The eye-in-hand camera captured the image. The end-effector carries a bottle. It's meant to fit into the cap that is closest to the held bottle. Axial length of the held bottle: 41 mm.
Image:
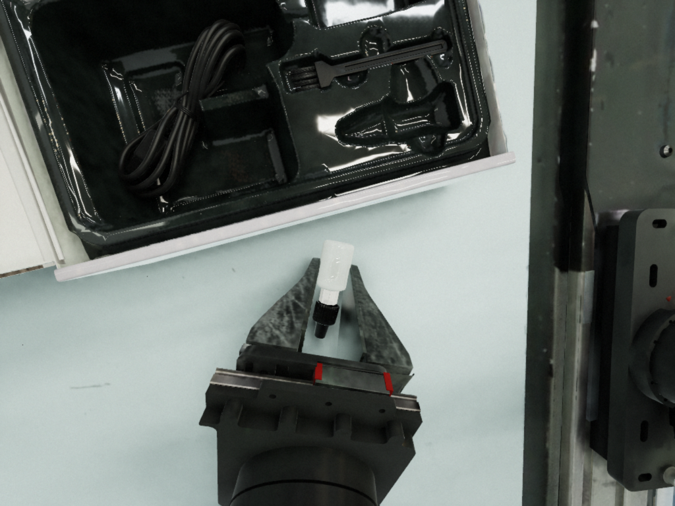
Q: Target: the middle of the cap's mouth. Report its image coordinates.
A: (328, 303)

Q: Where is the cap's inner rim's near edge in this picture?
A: (327, 306)

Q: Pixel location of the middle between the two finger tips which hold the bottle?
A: (331, 278)

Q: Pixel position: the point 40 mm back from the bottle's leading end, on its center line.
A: (339, 243)

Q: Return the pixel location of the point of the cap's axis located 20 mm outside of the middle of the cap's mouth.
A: (335, 275)

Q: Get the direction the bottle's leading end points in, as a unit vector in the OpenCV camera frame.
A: [-0.19, 0.98, 0.10]

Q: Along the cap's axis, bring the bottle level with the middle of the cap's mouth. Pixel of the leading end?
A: (327, 303)

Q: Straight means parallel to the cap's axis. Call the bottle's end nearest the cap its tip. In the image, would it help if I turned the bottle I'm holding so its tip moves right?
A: No

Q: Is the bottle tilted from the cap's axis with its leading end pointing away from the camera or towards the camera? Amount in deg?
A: Away, 3°

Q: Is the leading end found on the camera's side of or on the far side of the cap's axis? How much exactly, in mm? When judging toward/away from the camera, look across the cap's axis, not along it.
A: Can't tell exactly from this view: somewhere between 10 mm to the camera's side and 2 mm to the far side. A closer look or another angle would help.
